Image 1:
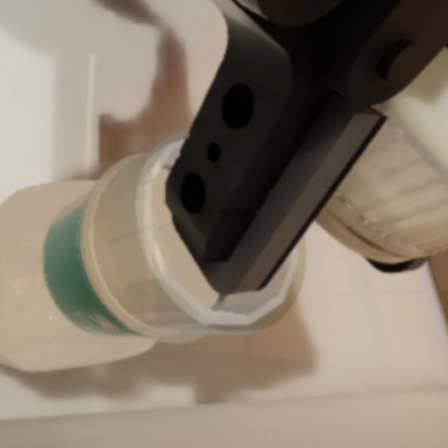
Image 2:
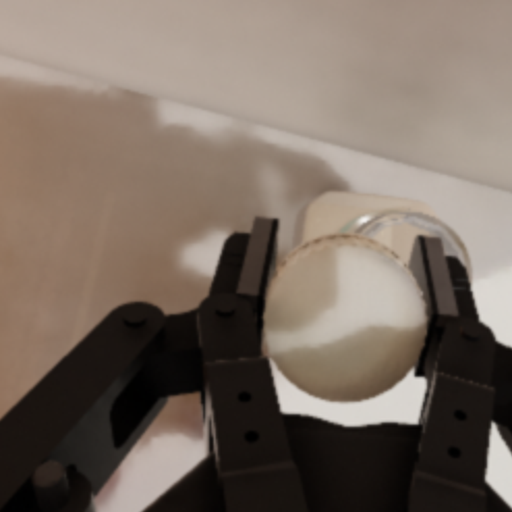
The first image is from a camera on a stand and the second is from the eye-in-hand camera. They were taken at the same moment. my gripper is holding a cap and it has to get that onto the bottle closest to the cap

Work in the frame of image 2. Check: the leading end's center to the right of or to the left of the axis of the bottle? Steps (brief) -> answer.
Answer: Leading end at (342, 308), bottle at (408, 277)
Gap along the axis ≈ 13.6 mm
Pushed straight on, it lands at (337, 302)
Its miss has a component of 71.1 px left
Scale that way ≈ 3.38 px/mm
Offset = 71.1 / 3.38 = 21.0 mm
Answer: left
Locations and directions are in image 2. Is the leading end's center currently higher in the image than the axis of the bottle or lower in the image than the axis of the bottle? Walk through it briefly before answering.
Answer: Leading end at (342, 308), bottle at (408, 277)
Gap along the axis ≈ 13.6 mm
Pushed straight on, it lands at (337, 302)
Its miss has a component of 24.1 px toward the bottom of the picture
Scale that way ≈ 3.42 px/mm
Offset = 24.1 / 3.42 = 7.0 mm
Answer: lower
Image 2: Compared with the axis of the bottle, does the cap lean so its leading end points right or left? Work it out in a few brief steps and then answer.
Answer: Leading end at (342, 308)
10 mm back along its center line: (344, 317)
If it were straight, that would be at (346, 313)
The difference has a component of 2.2 px left
At about 3.92 px/mm, that's 2.2 / 3.92 = 0.6 mm
Its tail end leans asin(0.6 / 10) = 3° that way, so its leading end points right
Answer: right
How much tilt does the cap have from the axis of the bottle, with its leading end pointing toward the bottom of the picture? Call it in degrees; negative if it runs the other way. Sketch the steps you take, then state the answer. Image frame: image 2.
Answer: Leading end at (342, 308)
10 mm back along its center line: (344, 317)
If it were straight, that would be at (346, 313)
The difference has a component of 4.3 px toward the bottom of the picture
At about 3.93 px/mm, that's 4.3 / 3.93 = 1.1 mm
Its tail end leans asin(1.1 / 10) = 6° that way, so its leading end points toward the top of the picture
Answer: -6
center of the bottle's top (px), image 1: (225, 221)
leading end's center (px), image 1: (344, 154)
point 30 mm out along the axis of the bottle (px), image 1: (372, 173)
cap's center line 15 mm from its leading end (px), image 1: (422, 113)
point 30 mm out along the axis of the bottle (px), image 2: (434, 286)
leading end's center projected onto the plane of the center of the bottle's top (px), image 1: (289, 175)
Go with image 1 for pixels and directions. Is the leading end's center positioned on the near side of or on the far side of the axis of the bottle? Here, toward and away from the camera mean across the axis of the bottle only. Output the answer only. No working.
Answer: far side
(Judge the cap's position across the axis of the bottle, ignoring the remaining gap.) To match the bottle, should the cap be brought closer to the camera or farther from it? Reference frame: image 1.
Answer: Closer
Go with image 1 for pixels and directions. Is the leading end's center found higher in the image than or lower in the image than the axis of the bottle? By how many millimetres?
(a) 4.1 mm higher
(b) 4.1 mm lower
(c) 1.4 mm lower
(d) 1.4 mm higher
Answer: a
